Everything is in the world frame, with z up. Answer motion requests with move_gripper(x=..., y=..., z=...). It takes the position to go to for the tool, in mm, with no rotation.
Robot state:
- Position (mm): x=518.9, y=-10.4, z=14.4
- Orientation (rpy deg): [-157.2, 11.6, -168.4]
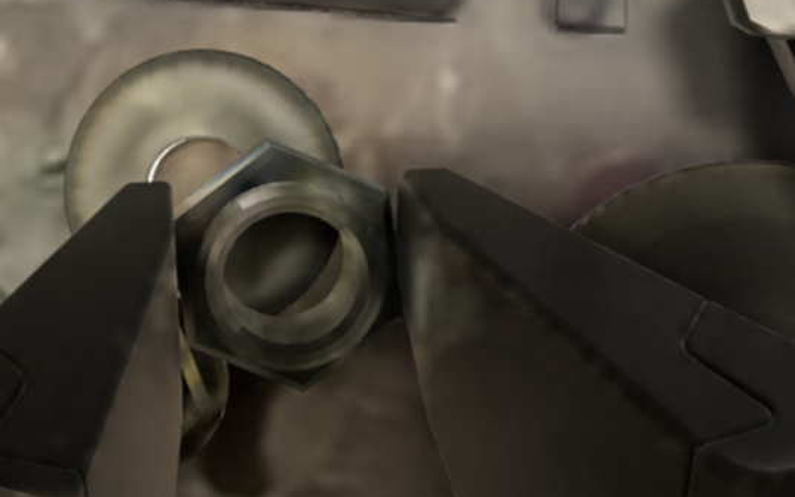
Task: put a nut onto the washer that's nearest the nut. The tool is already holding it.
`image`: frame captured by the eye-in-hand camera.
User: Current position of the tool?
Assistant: x=518.9, y=-10.4, z=14.4

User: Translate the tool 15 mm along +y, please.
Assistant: move_gripper(x=518.9, y=4.6, z=14.4)
